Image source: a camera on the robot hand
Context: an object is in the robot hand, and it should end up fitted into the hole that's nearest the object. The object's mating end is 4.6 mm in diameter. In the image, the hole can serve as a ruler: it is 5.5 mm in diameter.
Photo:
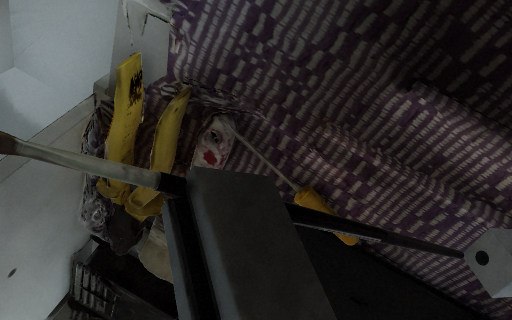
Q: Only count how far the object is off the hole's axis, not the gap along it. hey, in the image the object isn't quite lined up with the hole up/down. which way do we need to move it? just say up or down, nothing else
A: down
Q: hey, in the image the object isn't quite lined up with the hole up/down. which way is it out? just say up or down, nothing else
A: up
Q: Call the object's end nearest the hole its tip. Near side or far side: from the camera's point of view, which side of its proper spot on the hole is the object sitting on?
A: Far side
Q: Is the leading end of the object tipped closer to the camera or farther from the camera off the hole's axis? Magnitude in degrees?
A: 10° farther
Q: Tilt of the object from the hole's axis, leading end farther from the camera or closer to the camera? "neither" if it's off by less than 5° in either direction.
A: Farther
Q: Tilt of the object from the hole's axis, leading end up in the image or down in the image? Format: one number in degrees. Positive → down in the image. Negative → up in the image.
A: 7
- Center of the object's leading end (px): (461, 255)
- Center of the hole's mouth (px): (482, 258)
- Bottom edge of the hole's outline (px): (482, 265)
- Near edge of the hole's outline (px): (488, 258)
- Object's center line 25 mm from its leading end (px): (427, 246)
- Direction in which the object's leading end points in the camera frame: [0.81, 0.26, 0.52]
